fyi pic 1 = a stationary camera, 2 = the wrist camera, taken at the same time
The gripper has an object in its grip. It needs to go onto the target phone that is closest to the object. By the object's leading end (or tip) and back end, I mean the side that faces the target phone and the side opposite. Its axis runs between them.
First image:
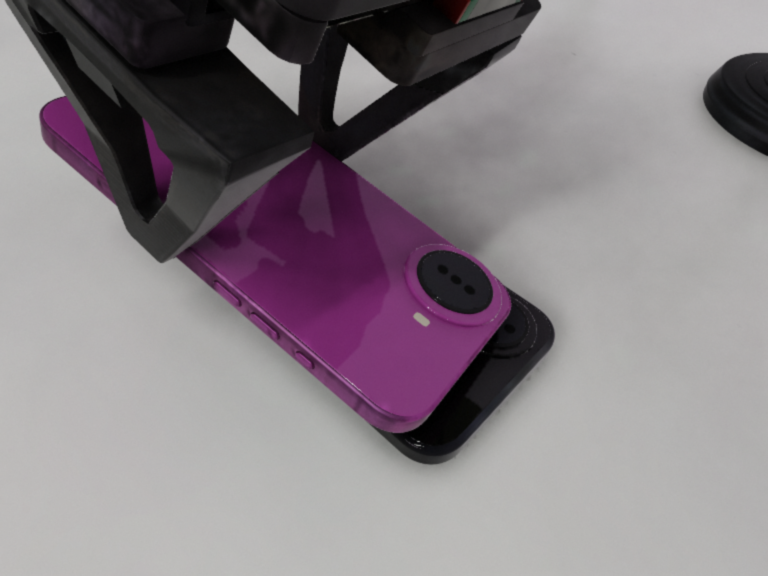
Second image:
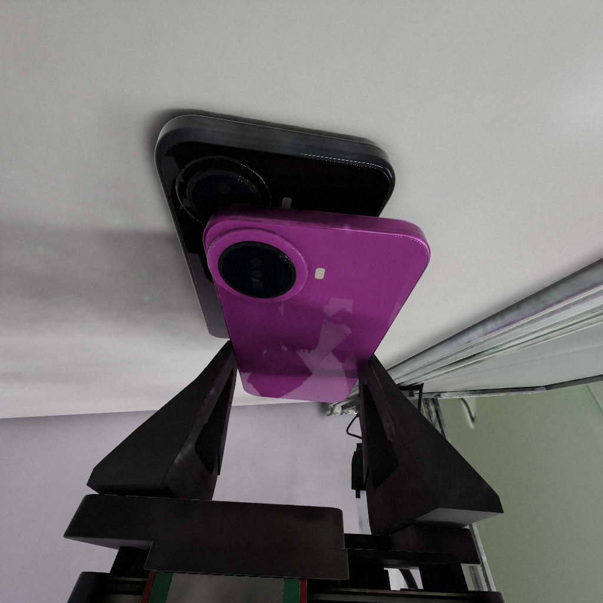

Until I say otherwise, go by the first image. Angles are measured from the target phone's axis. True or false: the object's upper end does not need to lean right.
true

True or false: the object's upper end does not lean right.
false

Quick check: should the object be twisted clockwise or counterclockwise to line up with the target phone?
clockwise

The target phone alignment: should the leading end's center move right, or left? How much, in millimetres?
20.4 mm right

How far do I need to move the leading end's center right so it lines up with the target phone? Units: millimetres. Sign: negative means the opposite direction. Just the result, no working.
+20.4

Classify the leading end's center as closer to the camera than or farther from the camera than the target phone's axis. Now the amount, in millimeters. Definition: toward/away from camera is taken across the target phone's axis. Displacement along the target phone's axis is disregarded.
4.9 mm closer

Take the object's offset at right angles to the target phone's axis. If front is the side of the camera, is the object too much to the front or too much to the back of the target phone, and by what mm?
Too much to the front, 4.9 mm.
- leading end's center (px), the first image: [281, 224]
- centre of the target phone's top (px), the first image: [342, 261]
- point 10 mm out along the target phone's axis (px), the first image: [343, 241]
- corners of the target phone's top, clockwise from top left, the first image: [138, 203], [285, 135], [570, 325], [437, 470]
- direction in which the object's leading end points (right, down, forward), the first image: [-0.33, 0.64, 0.70]
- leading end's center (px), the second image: [302, 337]
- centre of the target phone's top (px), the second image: [267, 289]
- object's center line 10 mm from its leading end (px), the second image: [301, 355]
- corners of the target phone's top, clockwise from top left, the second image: [139, 124], [412, 166], [306, 339], [209, 339]
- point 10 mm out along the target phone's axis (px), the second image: [268, 307]
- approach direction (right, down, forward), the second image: [-0.07, -0.88, 0.46]
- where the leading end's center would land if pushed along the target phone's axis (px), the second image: [299, 300]
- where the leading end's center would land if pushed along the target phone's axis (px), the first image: [284, 271]

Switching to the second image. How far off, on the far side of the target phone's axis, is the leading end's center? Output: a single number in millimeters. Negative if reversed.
+12.9

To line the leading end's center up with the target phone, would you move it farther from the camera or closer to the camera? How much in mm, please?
12.9 mm closer

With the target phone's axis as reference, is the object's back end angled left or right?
left

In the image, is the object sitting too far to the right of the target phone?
Yes
